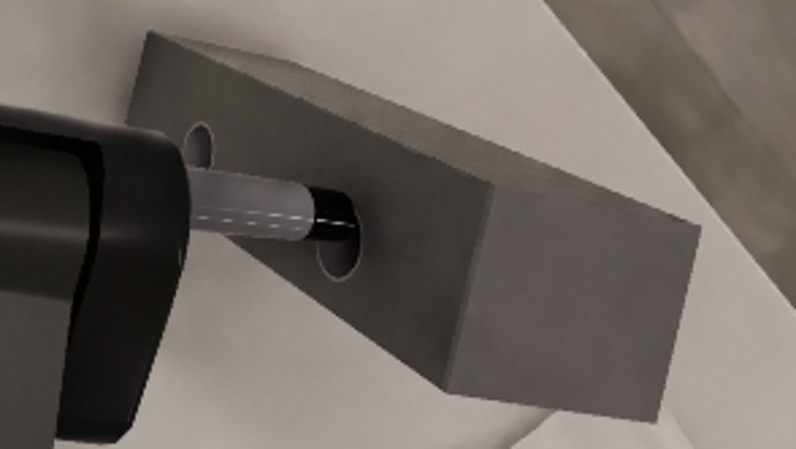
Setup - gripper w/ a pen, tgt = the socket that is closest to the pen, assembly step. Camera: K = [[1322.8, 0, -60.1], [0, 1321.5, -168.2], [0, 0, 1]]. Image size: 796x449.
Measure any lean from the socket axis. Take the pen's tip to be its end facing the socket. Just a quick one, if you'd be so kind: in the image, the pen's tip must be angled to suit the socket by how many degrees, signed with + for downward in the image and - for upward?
+3°
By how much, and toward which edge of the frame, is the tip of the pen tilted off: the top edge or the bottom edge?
3° toward the top edge
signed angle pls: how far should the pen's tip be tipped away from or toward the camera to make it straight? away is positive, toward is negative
-3°
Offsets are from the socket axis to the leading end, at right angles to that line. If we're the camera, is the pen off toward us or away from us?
toward us
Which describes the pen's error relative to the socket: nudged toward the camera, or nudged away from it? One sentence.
It's nudged toward the camera.
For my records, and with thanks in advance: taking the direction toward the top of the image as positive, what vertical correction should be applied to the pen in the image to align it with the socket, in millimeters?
-4.2 mm
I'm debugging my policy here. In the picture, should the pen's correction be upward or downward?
Downward
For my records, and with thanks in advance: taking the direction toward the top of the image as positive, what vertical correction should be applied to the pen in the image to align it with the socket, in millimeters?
-4.2 mm
